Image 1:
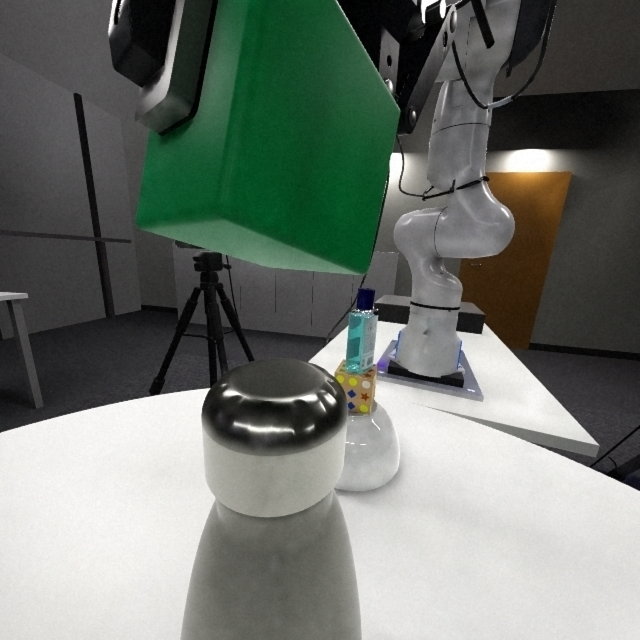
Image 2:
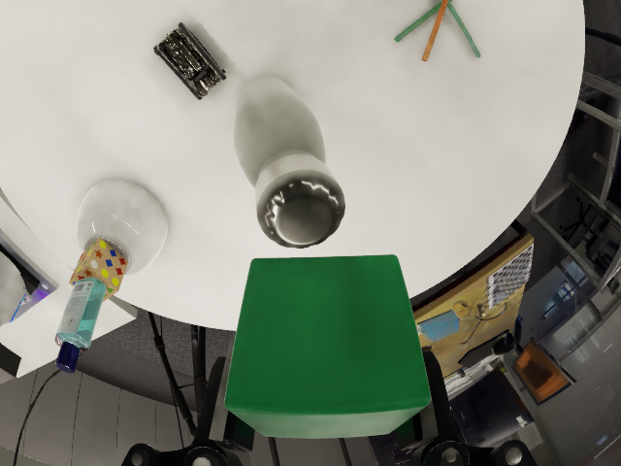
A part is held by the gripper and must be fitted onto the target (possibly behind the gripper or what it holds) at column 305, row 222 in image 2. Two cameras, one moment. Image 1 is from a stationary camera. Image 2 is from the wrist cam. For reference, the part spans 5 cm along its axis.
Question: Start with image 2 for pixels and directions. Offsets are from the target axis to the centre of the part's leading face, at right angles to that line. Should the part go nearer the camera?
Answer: Yes

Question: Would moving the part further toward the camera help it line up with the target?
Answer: Yes

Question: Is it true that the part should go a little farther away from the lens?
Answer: No

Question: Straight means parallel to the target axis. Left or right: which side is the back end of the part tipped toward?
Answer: Left

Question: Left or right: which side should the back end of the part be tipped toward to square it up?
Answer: Right
